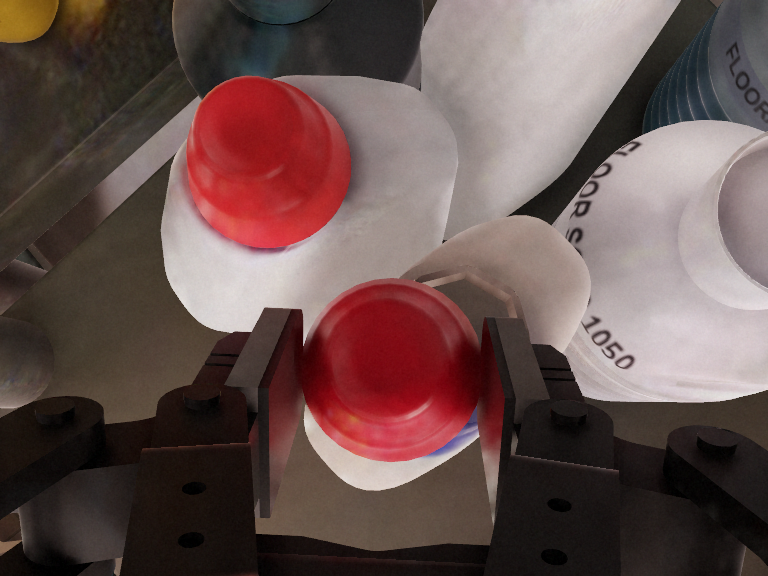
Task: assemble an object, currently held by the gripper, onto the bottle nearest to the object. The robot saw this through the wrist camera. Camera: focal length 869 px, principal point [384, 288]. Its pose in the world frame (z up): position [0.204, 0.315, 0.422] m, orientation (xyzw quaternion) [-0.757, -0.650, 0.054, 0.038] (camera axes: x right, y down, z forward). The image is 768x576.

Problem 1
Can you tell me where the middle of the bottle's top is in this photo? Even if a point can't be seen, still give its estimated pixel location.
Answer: [458, 335]
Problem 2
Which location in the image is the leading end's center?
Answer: [391, 368]
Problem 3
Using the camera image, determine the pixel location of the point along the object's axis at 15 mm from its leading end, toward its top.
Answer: [388, 365]
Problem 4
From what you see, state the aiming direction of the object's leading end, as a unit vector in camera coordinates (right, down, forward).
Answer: [0.04, 0.14, 0.99]
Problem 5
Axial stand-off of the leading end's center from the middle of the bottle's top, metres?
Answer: Hard to tell when looking along the axis: probably 0.0000 to 0.0110 m. A side view would help.
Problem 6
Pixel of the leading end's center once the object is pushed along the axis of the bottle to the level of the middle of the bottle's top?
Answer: [391, 369]
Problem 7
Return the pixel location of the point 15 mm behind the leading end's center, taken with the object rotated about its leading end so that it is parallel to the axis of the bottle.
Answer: [389, 366]
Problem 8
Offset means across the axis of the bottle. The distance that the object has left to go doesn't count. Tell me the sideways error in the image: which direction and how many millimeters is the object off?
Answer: Left, 13.1 mm
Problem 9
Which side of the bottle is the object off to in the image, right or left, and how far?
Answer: Left, 13.1 mm
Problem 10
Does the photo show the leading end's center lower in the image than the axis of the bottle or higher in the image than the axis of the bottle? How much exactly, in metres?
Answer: lower, 0.0066 m
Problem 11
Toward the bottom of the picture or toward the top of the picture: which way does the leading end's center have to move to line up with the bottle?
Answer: up
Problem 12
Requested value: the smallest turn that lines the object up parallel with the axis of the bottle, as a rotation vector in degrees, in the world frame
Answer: [0, 1, 0]
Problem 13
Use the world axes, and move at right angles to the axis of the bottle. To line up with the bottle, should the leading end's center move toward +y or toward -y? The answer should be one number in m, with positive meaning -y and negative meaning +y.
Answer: -0.0139
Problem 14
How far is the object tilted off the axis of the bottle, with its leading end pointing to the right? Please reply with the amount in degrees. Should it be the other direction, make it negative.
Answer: 0
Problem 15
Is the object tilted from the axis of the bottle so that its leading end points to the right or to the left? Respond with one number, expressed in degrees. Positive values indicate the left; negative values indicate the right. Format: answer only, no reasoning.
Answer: 0
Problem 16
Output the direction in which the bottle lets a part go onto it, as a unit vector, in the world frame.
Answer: [0.00, 0.00, -1.00]
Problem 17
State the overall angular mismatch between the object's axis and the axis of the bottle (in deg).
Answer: 1°
